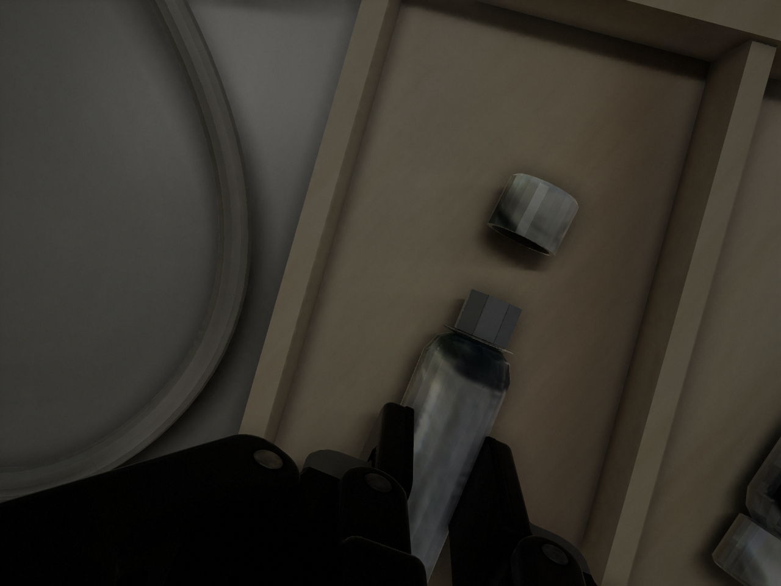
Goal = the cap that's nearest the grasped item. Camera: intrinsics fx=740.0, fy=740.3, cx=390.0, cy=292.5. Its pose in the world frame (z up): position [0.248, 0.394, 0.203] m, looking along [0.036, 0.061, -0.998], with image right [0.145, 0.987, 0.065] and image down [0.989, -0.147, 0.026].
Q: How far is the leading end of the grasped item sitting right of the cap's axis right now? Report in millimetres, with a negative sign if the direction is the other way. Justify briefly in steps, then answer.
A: Leading end at (495, 299), cap at (520, 239)
Gap along the axis ≈ 15.2 mm
Pushed straight in, it lands at (525, 240)
Its miss has a component of 4.6 px right
Scale that way ≈ 4.31 px/mm
Offset = 4.6 / 4.31 = 1.1 mm
Final answer: 1.1
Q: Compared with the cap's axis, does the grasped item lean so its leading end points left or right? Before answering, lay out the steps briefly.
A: Leading end at (495, 299)
50 mm back along its center line: (413, 497)
If it were straight, that would be at (399, 489)
The difference has a component of 16.0 px right
At about 4.31 px/mm, that's 16.0 / 4.31 = 3.7 mm
Its back end leans asin(3.7 / 50) = 4° that way, so its leading end points left
Final answer: left
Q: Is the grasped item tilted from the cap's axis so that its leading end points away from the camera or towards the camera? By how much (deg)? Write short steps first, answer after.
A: Leading end at (495, 299)
50 mm back along its center line: (413, 497)
If it were straight, that would be at (399, 489)
The difference has a component of 0.4 px towards the camera
At about 1.09 px/mm, that's 0.4 / 1.09 = 0.4 mm
Its back end leans asin(0.4 / 50) = 0° that way
Final answer: 0°
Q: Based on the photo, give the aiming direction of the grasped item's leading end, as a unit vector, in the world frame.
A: [-0.86, 0.51, 0.01]
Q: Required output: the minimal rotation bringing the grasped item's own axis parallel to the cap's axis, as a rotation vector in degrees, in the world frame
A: [1, 1, -4]
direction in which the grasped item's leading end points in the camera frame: [0.38, -0.92, -0.01]
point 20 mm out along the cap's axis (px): (482, 315)
